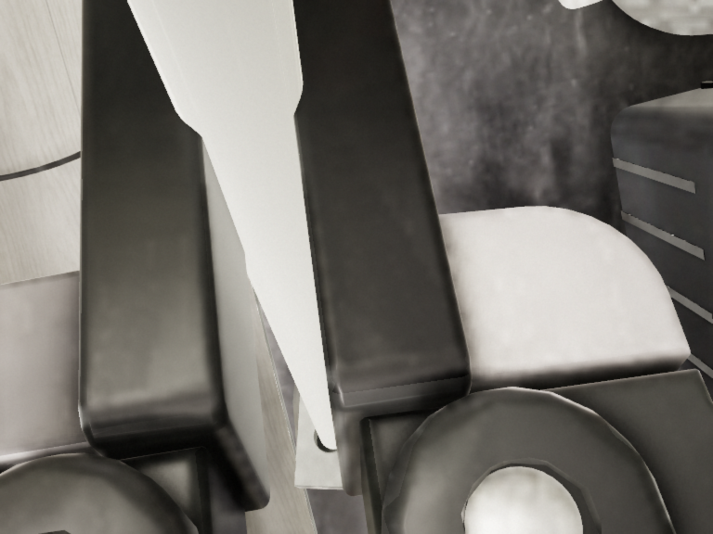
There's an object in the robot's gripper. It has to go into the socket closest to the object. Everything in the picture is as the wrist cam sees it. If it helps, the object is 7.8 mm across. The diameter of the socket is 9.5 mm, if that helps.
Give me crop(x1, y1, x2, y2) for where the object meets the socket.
crop(280, 400, 380, 500)
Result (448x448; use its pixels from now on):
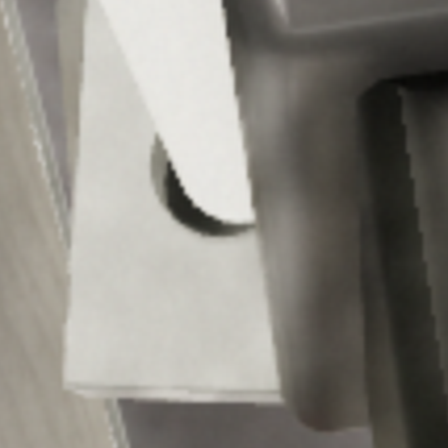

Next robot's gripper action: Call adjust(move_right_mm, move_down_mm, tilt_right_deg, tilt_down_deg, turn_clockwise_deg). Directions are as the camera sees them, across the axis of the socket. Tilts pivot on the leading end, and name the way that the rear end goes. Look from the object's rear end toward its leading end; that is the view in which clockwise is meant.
adjust(-2.0, -1.2, -1, 1, 0)

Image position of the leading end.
(239, 158)

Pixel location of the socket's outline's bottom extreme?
(221, 237)

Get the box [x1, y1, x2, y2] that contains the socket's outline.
[149, 91, 294, 237]

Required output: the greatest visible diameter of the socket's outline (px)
146 px

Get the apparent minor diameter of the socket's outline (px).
142 px

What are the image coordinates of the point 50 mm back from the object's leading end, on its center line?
(207, 42)

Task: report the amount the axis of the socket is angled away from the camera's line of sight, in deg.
6.3°

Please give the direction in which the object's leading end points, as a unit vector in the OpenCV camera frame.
[0.00, 0.31, 0.95]

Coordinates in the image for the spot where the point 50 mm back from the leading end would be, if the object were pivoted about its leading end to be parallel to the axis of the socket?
(188, 57)

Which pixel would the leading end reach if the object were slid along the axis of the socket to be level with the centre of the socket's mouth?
(251, 182)
